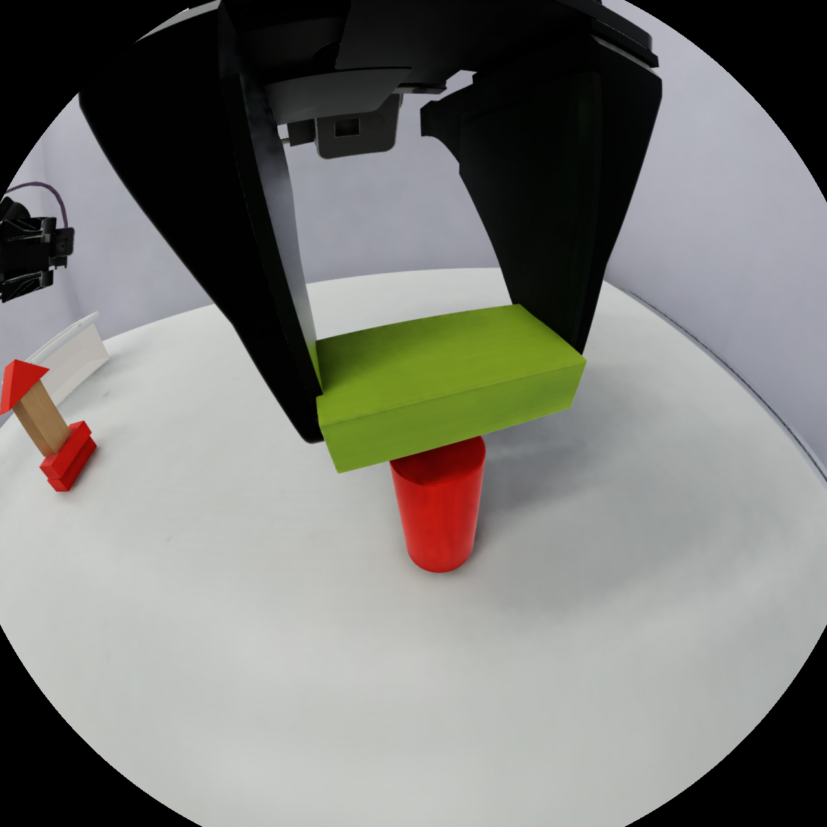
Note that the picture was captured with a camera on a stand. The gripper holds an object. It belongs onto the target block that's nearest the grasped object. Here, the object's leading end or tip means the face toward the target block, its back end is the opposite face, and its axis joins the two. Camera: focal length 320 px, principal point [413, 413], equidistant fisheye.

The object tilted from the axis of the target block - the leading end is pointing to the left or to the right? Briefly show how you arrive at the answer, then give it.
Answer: Leading end at [444, 397]
10 mm back along its center line: [445, 359]
If it were straight, that would be at [443, 356]
The difference has a component of 1.8 px to the right
At about 5.09 px/mm, that's 1.8 / 5.09 = 0.4 mm
Its back end leans asin(0.4 / 10) = 2° that way, so its leading end points to the left
So: Left
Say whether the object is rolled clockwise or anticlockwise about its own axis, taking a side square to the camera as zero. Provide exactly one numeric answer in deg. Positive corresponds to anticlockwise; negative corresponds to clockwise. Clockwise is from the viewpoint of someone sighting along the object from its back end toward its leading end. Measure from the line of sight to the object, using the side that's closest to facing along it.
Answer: +22
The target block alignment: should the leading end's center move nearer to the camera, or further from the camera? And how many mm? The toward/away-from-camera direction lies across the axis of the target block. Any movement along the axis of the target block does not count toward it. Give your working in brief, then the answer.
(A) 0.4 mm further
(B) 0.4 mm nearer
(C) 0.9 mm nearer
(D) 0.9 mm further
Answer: Leading end at [444, 397], target block at [436, 446]
Gap along the axis ≈ 15.8 mm
Pushed straight on, it lands at [445, 449]
Its miss has a component of 2.5 px nearer to the camera
Scale that way ≈ 2.85 px/mm
Offset = 2.5 / 2.85 = 0.9 mm
So: D
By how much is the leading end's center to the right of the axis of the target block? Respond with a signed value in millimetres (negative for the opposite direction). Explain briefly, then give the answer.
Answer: Leading end at [444, 397], target block at [436, 446]
Gap along the axis ≈ 15.8 mm
Pushed straight on, it lands at [445, 449]
Its miss has a component of 8.9 px to the right
Scale that way ≈ 4.03 px/mm
Offset = 8.9 / 4.03 = 2.2 mm
So: +2.2
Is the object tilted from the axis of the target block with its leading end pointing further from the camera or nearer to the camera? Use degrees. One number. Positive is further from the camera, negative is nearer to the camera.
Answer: +6
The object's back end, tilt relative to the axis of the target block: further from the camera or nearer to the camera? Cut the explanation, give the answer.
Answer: Nearer
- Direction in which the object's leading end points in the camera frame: [0.05, 0.71, 0.70]
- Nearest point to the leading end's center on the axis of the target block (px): [434, 395]
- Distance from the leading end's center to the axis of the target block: 2.4 mm
